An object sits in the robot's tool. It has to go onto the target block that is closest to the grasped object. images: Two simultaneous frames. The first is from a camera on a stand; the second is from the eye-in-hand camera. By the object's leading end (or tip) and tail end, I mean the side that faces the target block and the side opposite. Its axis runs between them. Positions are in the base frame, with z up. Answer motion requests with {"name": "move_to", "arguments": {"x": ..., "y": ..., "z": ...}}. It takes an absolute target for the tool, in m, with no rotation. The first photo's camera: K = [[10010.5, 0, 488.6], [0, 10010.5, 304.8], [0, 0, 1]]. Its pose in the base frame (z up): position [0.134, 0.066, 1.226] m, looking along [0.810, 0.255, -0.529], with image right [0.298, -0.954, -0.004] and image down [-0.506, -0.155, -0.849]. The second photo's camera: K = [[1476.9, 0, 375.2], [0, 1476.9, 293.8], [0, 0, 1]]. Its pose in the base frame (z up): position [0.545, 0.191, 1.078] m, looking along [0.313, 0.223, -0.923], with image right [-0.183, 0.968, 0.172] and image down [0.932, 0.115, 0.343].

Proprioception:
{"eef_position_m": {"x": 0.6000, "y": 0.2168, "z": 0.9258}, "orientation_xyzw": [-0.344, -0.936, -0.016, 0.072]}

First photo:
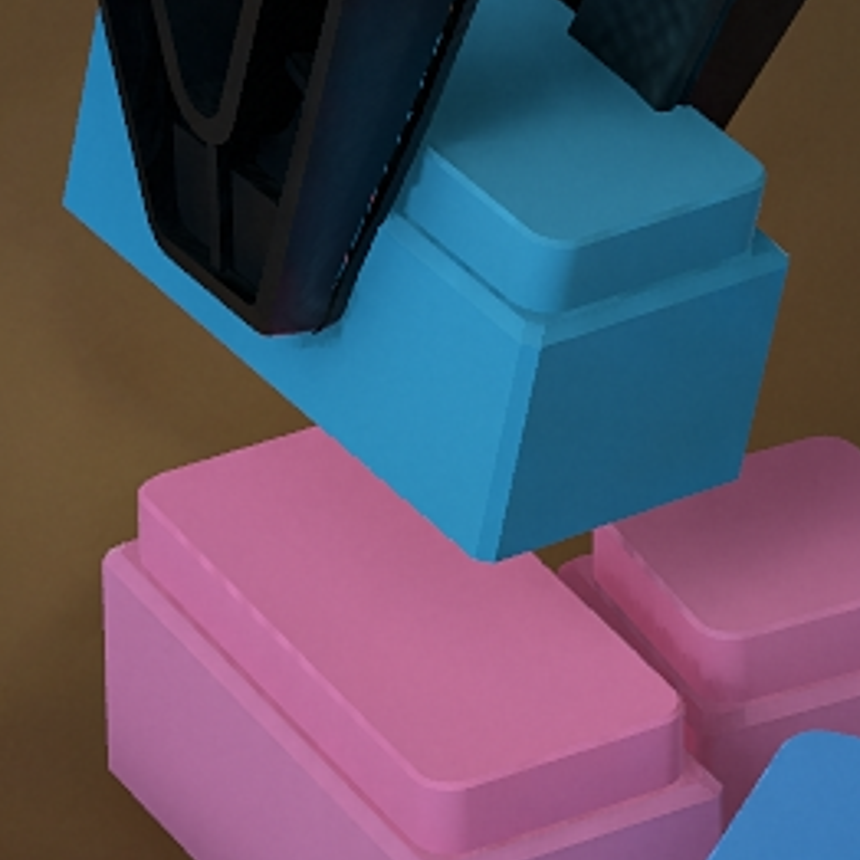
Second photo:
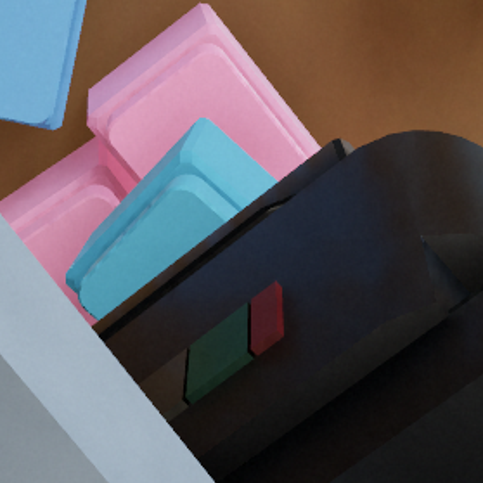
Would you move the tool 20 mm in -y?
{"name": "move_to", "arguments": {"x": 0.6000, "y": 0.1968, "z": 0.9258}}
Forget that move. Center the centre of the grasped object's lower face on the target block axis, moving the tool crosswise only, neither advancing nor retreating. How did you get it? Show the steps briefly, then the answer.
Now at {"x": 0.6000, "y": 0.2168, "z": 0.9258}
Move by {"x": -0.0061, "y": -0.0024, "z": 0.0000}
x: 0.6000 - 0.0061 = 0.5939
y: 0.2168 - 0.0024 = 0.2144
z: 0.9258 + 0.0000 = 0.9258
Answer: {"name": "move_to", "arguments": {"x": 0.5939, "y": 0.2144, "z": 0.9258}}
